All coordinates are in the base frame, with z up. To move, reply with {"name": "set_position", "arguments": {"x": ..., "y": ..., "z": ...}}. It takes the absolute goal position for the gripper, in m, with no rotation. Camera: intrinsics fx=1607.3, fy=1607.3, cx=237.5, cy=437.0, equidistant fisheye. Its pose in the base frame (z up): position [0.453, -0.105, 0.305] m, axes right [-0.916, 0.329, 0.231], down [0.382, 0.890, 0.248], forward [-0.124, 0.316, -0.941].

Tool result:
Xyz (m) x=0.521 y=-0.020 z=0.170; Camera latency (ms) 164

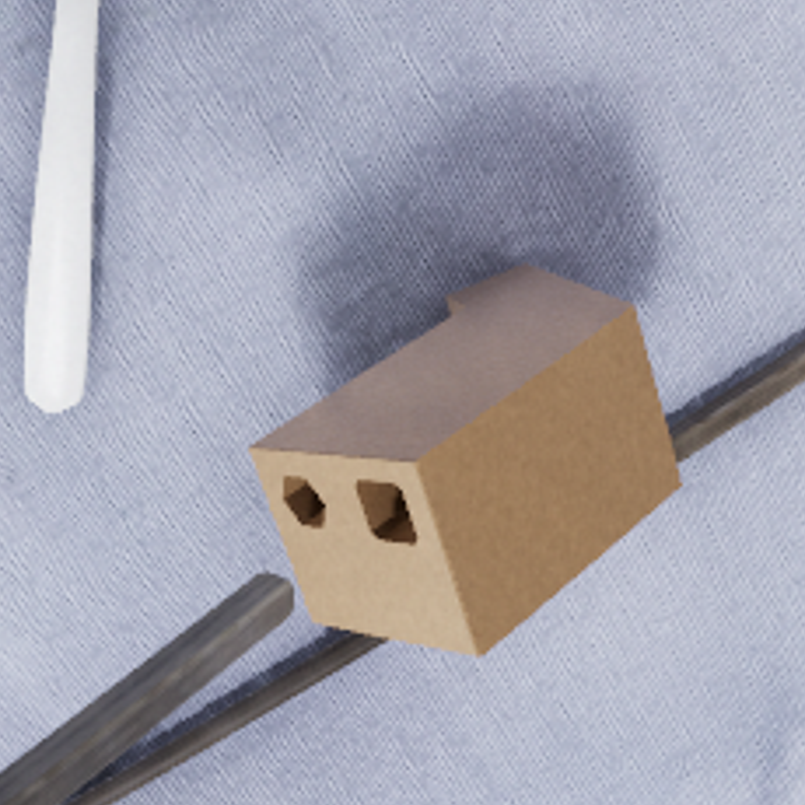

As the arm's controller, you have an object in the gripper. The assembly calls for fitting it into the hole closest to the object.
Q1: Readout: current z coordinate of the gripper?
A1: 0.170

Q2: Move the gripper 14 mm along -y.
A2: {"name": "set_position", "arguments": {"x": 0.521, "y": -0.034, "z": 0.170}}

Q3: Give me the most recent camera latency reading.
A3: 164 ms
